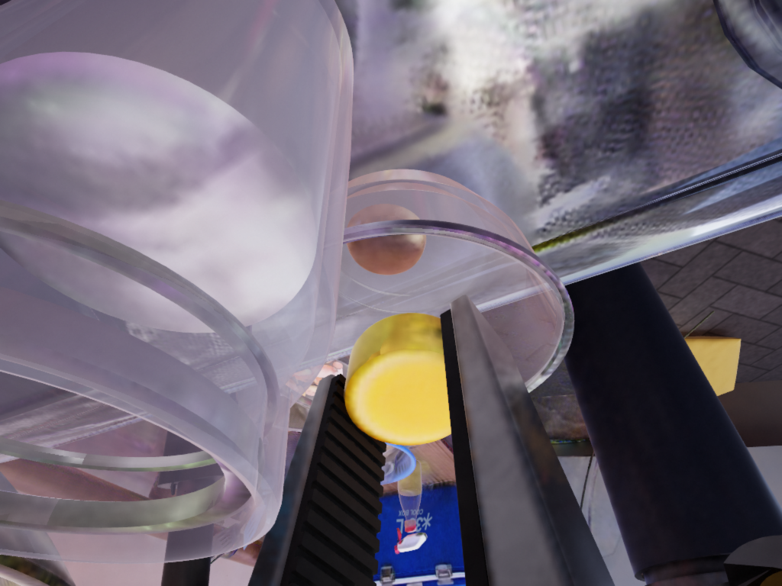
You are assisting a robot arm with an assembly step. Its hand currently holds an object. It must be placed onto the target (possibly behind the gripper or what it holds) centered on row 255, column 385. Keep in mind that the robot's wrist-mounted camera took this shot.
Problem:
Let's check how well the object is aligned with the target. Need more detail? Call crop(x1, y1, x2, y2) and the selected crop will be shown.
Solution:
crop(300, 210, 560, 470)
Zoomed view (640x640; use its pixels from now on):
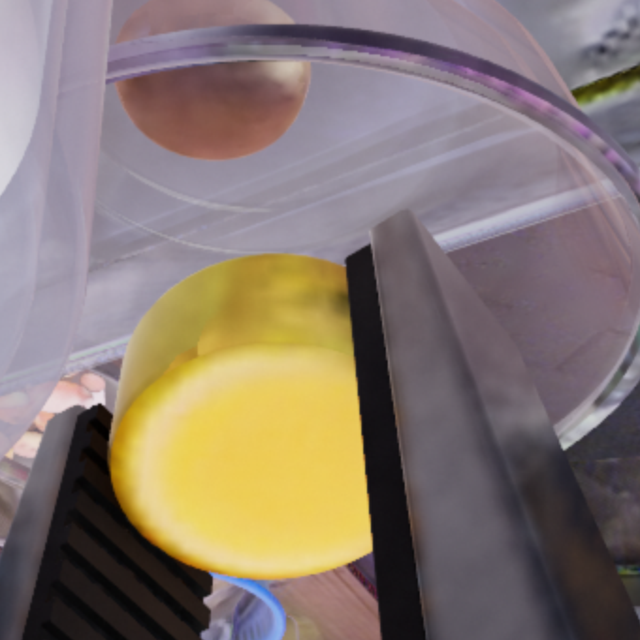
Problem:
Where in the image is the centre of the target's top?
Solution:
(209, 112)
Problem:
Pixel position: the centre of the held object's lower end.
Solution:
(269, 374)
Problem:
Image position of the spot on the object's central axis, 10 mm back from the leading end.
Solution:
(274, 442)
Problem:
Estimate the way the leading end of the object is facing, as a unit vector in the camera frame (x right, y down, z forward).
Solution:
[-0.01, -0.53, 0.85]
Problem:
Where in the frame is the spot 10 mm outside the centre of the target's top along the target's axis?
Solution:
(209, 170)
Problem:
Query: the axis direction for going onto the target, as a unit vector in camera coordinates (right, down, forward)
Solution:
[0.00, -0.73, 0.68]
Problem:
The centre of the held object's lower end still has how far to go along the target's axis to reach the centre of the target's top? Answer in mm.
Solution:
32.1 mm
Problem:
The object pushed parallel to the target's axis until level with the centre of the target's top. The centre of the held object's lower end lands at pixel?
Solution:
(261, 161)
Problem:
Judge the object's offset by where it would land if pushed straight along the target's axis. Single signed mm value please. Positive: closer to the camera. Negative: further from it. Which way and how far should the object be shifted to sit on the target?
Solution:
8.5
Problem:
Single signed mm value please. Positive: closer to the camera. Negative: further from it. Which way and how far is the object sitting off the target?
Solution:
-8.5
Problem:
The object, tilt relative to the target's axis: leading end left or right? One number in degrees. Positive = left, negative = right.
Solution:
+1
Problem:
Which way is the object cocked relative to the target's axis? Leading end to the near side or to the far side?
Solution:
Far side
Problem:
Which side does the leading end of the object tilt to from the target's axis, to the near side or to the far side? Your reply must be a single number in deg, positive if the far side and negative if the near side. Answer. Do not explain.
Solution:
+15
